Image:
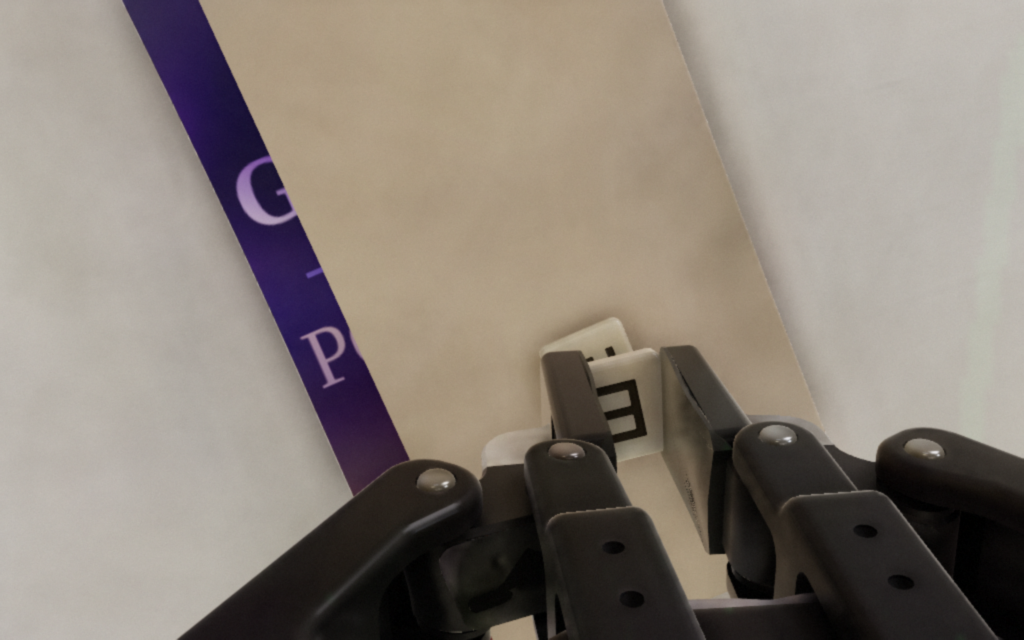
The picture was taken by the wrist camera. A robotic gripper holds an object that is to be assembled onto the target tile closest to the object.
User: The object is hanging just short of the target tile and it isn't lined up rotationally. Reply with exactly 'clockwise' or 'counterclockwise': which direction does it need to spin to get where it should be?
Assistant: counterclockwise
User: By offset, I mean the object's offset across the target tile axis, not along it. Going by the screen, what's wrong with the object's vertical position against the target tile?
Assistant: It's low
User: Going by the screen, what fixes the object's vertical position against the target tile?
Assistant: Bring it higher
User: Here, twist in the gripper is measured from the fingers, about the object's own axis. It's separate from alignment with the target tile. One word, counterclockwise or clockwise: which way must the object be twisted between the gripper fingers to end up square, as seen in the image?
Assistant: clockwise
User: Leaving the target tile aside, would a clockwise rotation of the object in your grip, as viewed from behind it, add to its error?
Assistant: No
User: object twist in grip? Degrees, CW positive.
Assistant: -10°
